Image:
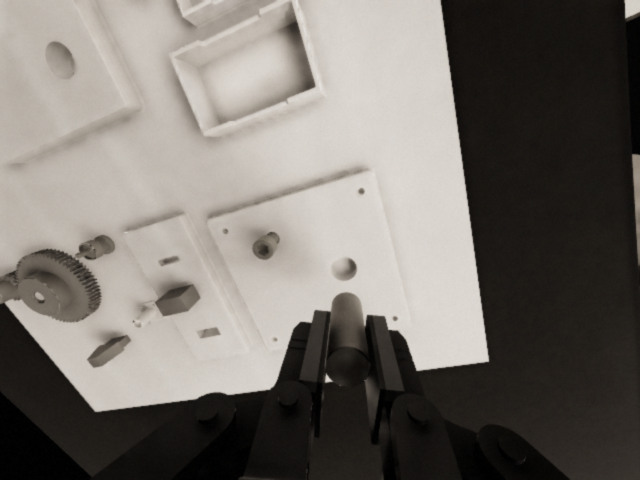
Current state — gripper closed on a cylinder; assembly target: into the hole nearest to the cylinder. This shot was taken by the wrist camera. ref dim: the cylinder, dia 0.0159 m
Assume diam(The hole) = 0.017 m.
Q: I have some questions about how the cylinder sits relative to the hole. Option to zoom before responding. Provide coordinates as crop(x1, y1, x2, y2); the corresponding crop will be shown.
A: crop(220, 180, 470, 430)
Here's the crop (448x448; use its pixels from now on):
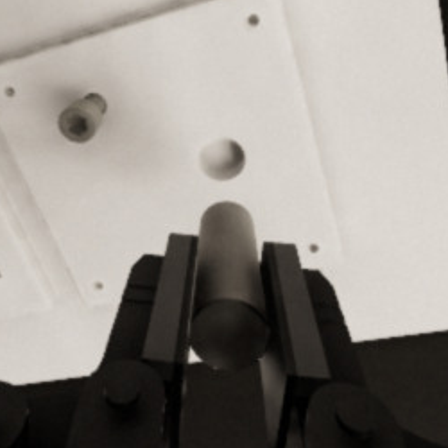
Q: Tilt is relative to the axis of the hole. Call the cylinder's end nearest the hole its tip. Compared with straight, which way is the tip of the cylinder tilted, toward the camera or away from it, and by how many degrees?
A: Away from the camera, 10°
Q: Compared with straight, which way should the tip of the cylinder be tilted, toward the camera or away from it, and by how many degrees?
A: Toward the camera, 10°
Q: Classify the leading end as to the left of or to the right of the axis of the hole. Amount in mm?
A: 3 mm right
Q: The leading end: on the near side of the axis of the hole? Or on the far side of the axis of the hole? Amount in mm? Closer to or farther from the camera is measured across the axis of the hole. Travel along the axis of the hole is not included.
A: 4 mm to the far side
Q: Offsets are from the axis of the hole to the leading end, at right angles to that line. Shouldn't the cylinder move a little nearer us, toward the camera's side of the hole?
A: Yes
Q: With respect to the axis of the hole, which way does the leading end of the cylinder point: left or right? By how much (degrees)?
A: 1° left
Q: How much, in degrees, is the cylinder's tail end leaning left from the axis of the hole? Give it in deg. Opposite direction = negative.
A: -1
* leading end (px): (226, 225)
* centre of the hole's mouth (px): (220, 159)
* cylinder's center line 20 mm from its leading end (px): (227, 260)
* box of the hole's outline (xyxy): [197, 138, 244, 180]
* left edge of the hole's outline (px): (197, 157)
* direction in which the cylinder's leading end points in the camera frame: [0.09, -0.19, 0.98]
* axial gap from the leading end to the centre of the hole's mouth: 33 mm
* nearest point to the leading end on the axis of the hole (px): (216, 212)
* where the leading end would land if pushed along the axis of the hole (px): (229, 171)
